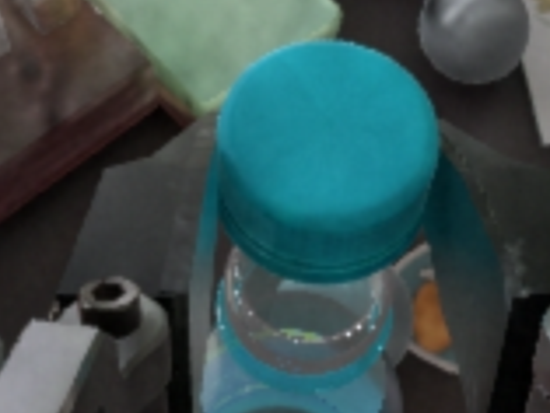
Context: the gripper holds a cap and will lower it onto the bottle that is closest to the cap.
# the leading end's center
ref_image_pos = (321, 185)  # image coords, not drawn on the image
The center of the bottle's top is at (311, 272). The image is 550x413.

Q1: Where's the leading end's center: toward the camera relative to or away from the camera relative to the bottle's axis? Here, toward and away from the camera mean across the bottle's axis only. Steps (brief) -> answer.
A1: Leading end at (321, 185), bottle at (311, 272)
Gap along the axis ≈ 7.4 mm
Pushed straight on, it lands at (317, 207)
Its miss has a component of 65.3 px away from the camera
Scale that way ≈ 5.91 px/mm
Offset = 65.3 / 5.91 = 11.0 mm
Final answer: Away
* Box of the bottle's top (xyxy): [231, 201, 390, 349]
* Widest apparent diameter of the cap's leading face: 215 px
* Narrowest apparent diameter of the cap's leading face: 191 px
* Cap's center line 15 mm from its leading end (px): (328, 133)
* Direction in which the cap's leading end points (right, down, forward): [0.02, 0.50, 0.86]
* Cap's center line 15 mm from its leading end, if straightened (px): (329, 131)
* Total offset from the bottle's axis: 11.1 mm
